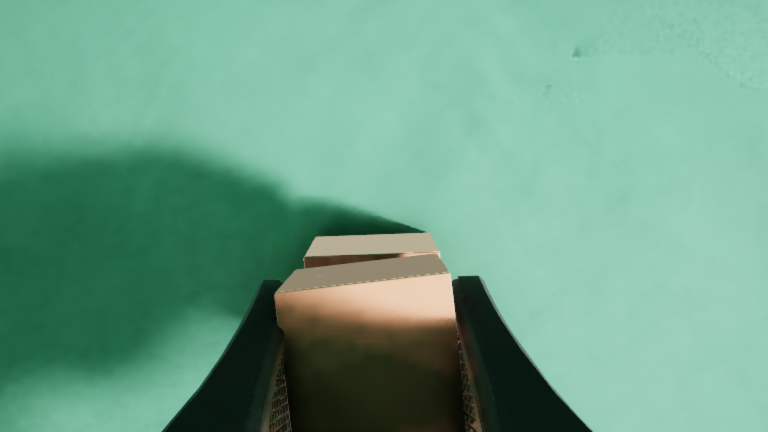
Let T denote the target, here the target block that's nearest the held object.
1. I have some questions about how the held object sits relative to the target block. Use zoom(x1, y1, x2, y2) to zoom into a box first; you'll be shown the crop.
zoom(220, 142, 510, 432)
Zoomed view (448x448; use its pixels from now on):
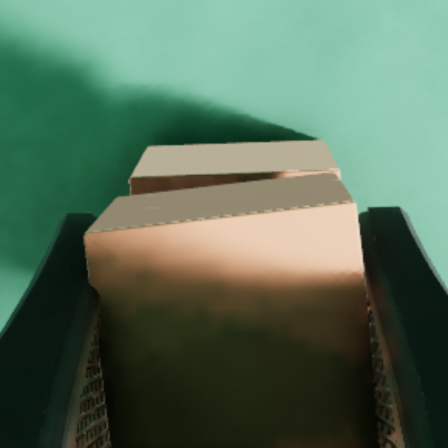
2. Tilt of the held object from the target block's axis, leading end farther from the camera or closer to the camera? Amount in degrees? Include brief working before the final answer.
If it were straight, the held object would be seen about 16° from end-on
It's seen about 13° from end-on
Its tail end leans 16 - 13 = 3° closer to the camera, so its leading end points farther from the camera
Final answer: 3 degrees farther
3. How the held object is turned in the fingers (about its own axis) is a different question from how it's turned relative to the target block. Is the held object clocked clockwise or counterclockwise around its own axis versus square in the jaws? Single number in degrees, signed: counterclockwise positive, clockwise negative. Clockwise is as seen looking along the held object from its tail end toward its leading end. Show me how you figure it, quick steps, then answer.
Across its leading end, its midline runs from (128, 302) to (347, 276)
Square in the fingers, that would run from (127, 291) to (348, 286)
So it's rolled about 5° counterclockwise
Final answer: 5
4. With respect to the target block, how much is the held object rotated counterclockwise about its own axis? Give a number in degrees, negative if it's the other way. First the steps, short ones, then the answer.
Across its leading end, its midline runs from (128, 302) to (347, 276)
Matched to the target block, that would run from (127, 293) to (348, 285)
So it's rolled about 5° counterclockwise
Final answer: 5
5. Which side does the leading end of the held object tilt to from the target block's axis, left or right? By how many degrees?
0 degrees
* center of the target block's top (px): (238, 272)
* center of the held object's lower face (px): (237, 289)
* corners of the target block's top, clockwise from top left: (127, 176), (341, 168), (346, 366), (137, 374)
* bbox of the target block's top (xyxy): [127, 168, 346, 374]
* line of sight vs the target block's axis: 15 degrees
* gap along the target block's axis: 8.5 mm
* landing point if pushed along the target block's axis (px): (238, 272)
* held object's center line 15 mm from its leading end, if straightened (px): (237, 323)
